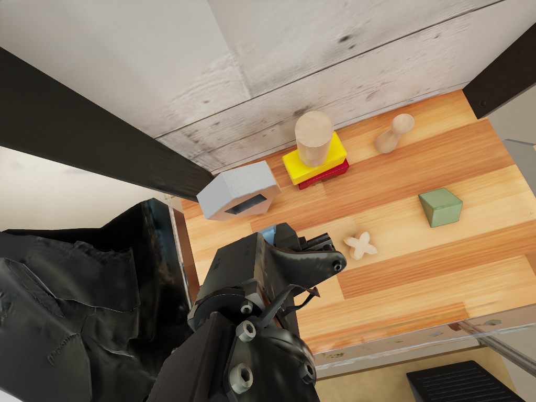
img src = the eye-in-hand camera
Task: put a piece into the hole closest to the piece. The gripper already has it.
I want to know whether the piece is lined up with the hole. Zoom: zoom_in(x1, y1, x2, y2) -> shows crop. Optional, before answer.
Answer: zoom_in(220, 170, 320, 270)
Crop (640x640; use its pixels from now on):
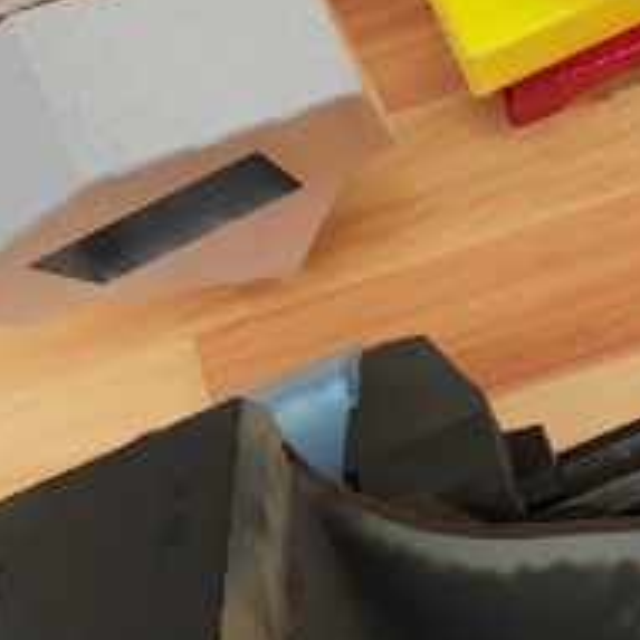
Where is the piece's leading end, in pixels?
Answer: x=250, y=396
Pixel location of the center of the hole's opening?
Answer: x=173, y=223
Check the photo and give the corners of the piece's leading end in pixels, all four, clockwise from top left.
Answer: x=121, y=466, x=171, y=420, x=362, y=336, x=343, y=368
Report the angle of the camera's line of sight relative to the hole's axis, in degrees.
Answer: 77
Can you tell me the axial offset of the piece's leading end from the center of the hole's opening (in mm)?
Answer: 26.7
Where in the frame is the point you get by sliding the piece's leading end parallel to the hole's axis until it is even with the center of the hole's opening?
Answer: x=170, y=216
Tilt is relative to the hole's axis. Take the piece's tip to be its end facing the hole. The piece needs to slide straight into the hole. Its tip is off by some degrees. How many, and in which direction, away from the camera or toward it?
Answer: 11 degrees, toward the camera.
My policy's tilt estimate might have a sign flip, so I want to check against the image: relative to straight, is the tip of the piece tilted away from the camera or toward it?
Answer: The tip is tilted toward the camera.
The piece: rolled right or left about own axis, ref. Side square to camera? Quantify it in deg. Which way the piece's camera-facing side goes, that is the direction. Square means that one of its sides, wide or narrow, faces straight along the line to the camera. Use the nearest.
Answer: 13° left
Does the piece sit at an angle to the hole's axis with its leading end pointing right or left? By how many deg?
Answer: 0°
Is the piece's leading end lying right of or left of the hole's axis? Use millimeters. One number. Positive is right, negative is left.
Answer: -0.1
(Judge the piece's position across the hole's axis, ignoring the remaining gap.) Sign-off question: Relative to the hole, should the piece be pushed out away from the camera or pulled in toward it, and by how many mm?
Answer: Out away from the camera, 4.9 mm
